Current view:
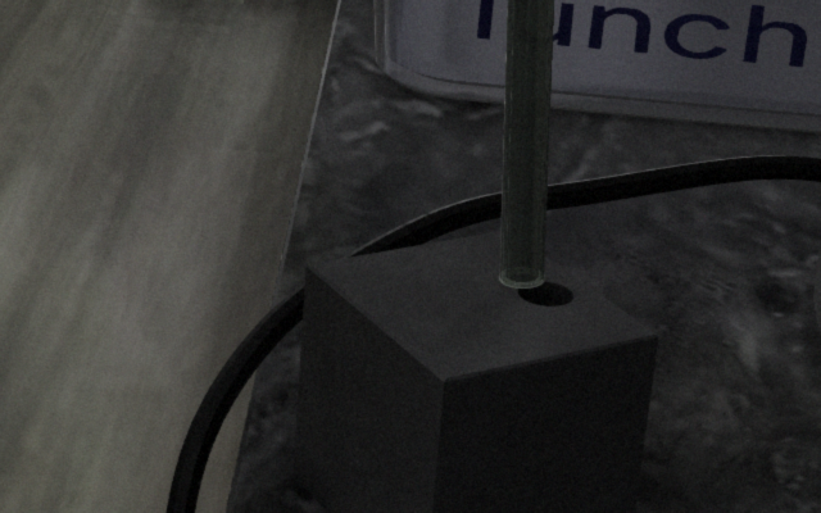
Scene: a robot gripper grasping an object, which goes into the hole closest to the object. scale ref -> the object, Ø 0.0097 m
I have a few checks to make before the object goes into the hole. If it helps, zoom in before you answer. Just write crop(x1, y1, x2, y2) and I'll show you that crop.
crop(440, 110, 660, 330)
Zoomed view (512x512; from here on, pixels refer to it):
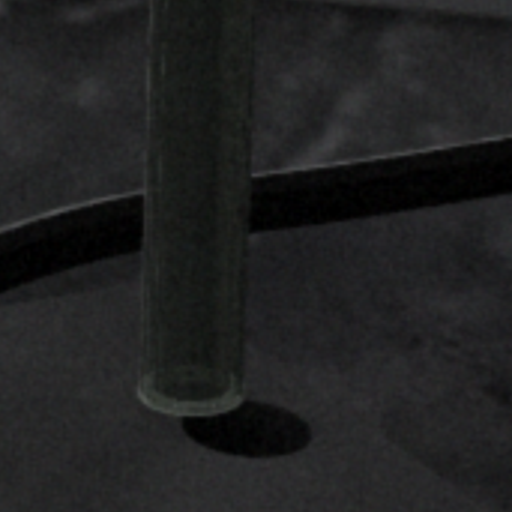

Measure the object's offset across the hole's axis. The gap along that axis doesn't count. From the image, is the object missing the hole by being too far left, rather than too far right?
Yes

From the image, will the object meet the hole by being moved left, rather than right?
No

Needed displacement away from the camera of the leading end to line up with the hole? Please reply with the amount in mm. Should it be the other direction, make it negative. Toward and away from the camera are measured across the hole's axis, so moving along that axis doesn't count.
-1.3

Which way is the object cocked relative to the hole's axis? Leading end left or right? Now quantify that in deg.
right, 4°

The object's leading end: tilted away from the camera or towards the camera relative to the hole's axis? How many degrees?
towards, 1°
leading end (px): (190, 395)
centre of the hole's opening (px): (247, 428)
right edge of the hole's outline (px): (312, 435)
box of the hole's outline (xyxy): [181, 400, 312, 457]
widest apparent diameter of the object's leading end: 105 px
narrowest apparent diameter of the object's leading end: 42 px
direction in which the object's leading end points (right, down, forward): [-0.01, 0.92, 0.39]
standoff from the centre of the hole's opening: 2.2 mm
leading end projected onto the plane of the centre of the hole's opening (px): (188, 416)
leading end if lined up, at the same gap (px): (249, 407)
